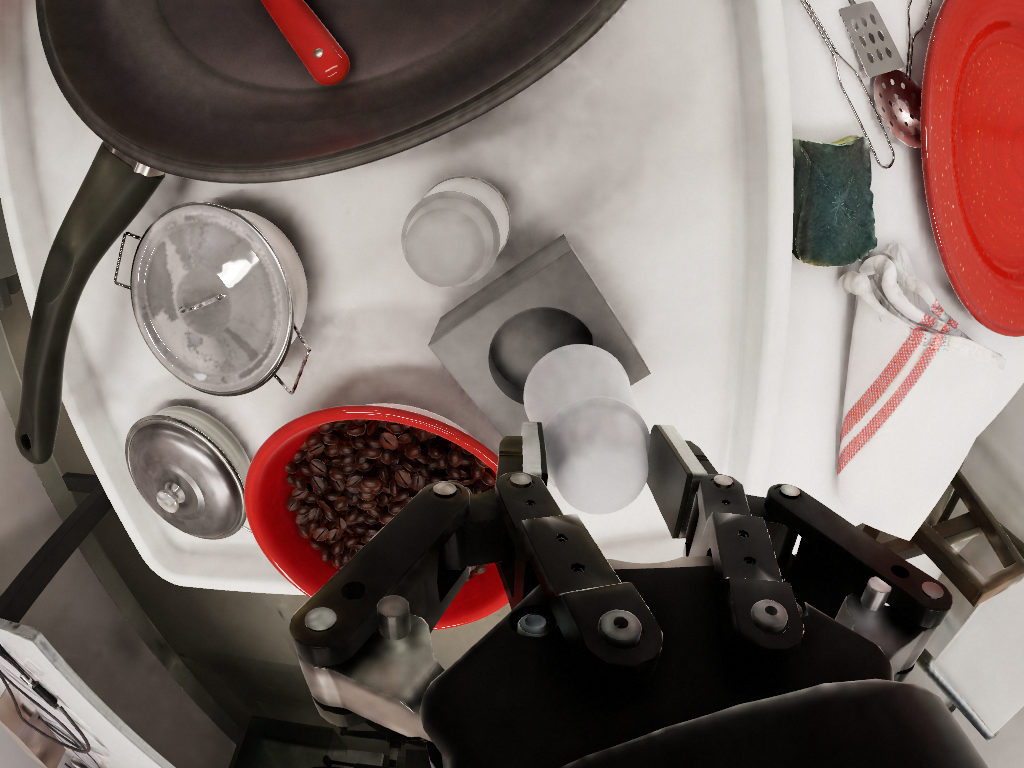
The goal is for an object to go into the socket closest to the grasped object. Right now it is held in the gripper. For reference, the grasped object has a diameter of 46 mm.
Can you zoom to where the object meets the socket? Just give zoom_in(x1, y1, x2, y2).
zoom_in(340, 150, 720, 530)
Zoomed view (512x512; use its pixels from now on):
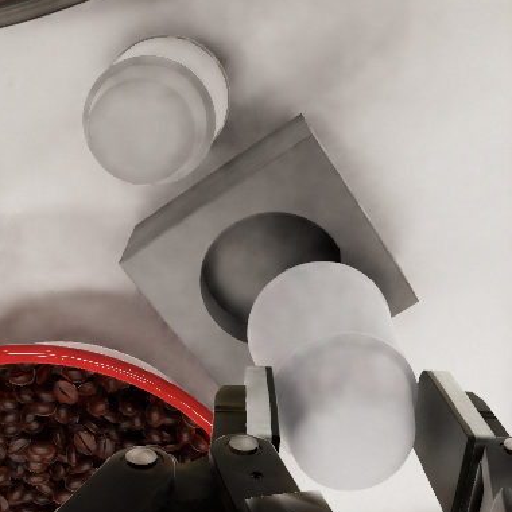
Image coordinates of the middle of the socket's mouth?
[273, 282]
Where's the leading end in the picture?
[319, 330]
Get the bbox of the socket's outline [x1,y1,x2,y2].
[200, 211, 346, 347]
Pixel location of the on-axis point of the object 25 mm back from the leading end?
[330, 363]
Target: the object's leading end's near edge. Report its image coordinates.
[308, 262]
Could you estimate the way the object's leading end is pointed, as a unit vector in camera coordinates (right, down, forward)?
[-0.01, -0.35, 0.94]
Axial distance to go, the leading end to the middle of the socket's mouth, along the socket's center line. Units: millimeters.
13.7 mm
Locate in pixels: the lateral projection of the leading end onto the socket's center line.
[275, 299]
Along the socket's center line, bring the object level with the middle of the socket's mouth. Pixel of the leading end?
[315, 311]
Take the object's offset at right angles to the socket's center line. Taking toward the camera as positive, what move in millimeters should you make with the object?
13.2 mm
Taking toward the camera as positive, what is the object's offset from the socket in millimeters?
-13.2 mm
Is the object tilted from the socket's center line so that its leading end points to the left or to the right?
Left
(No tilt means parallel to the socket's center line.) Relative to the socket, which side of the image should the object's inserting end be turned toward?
Right
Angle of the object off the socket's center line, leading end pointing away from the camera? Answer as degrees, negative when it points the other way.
5
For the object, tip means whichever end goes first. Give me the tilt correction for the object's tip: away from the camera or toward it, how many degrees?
Toward the camera, 5°
